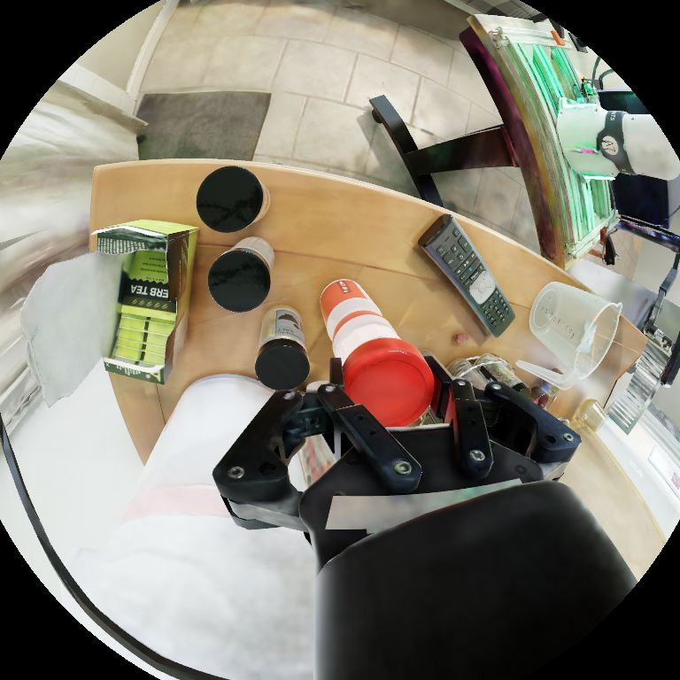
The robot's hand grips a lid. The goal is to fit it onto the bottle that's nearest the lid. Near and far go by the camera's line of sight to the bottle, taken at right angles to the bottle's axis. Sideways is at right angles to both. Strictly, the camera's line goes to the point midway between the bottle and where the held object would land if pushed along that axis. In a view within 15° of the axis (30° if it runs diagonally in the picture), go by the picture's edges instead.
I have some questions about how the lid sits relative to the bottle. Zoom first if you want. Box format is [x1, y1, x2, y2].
[320, 290, 460, 430]
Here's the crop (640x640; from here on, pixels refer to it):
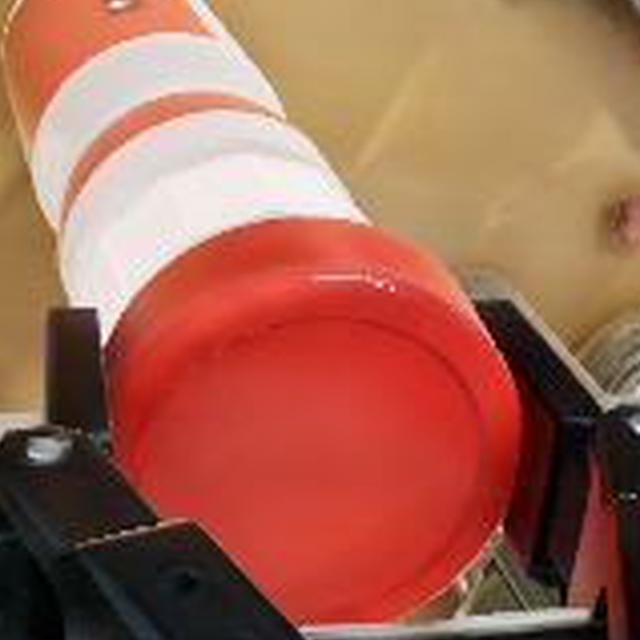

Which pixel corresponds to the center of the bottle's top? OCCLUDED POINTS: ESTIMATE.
[259, 348]

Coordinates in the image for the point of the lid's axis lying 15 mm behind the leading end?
[309, 461]

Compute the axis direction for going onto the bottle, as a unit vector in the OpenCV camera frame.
[-0.19, -0.48, 0.86]

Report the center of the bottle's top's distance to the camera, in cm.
17.8 cm

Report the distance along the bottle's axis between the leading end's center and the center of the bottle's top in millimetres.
16.2 mm

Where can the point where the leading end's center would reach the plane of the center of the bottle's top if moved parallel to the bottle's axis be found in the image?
[258, 338]

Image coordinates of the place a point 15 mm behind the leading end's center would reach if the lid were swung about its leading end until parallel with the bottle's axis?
[331, 474]

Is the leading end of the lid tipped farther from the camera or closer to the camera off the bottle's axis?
farther

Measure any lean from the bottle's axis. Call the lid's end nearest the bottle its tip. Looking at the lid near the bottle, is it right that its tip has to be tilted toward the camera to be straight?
Yes

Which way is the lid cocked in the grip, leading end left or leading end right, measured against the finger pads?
right
